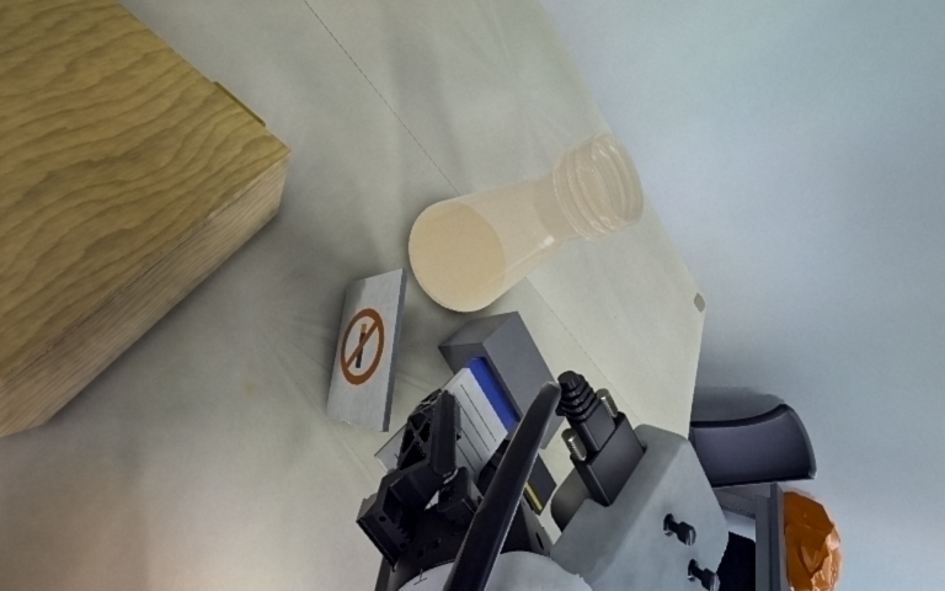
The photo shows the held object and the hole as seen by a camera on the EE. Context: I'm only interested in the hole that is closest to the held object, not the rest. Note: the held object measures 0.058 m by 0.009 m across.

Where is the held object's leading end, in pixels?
(495, 388)
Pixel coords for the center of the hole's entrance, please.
(499, 390)
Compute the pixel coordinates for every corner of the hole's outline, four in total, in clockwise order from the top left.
(475, 356), (485, 356), (523, 423), (512, 420)
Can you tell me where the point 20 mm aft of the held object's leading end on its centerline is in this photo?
(478, 408)
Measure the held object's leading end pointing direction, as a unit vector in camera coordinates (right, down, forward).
[0.62, -0.49, 0.61]
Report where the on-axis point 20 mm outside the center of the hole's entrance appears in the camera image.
(482, 409)
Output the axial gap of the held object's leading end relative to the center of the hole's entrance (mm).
3
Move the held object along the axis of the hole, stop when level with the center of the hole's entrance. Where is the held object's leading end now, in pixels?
(497, 385)
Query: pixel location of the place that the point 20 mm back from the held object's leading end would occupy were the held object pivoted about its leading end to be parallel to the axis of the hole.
(478, 407)
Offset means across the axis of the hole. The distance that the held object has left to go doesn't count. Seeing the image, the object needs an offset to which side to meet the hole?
The right
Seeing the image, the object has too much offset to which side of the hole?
The left
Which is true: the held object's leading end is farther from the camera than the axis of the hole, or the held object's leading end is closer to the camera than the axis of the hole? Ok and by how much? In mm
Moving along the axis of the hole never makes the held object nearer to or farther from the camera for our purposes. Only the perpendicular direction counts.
2 mm closer
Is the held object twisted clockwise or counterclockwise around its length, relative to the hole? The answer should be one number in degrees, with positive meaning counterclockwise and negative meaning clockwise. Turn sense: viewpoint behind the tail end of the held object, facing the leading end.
-1
